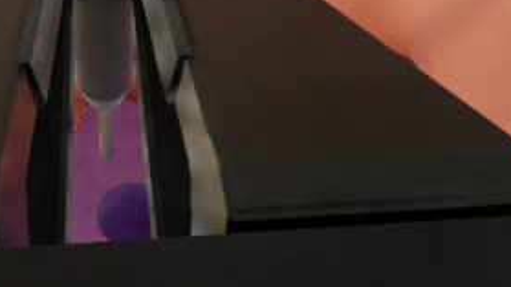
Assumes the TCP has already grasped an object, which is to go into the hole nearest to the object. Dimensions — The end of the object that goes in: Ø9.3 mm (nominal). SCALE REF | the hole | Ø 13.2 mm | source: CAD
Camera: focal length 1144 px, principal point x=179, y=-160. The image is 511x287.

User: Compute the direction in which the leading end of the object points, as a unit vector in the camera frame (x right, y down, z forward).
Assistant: [-0.03, 0.66, 0.75]
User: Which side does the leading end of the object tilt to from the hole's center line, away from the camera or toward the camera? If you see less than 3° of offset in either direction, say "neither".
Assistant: Away
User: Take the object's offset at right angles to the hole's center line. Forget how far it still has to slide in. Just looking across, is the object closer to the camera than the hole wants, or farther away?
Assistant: farther away
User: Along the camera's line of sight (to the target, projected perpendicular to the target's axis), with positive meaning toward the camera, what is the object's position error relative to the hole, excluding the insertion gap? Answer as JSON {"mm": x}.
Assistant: {"mm": -2.0}
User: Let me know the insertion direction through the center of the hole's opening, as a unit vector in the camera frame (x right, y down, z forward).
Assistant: [-0.02, 0.76, 0.65]
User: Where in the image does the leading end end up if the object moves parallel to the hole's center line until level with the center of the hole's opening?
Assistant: x=109, y=205
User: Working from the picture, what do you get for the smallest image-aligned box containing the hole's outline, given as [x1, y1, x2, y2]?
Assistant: [95, 182, 168, 247]
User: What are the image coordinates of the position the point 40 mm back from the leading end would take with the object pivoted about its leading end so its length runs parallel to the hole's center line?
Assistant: x=103, y=7
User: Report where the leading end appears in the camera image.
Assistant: x=107, y=160
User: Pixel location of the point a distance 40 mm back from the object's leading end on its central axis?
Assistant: x=102, y=37
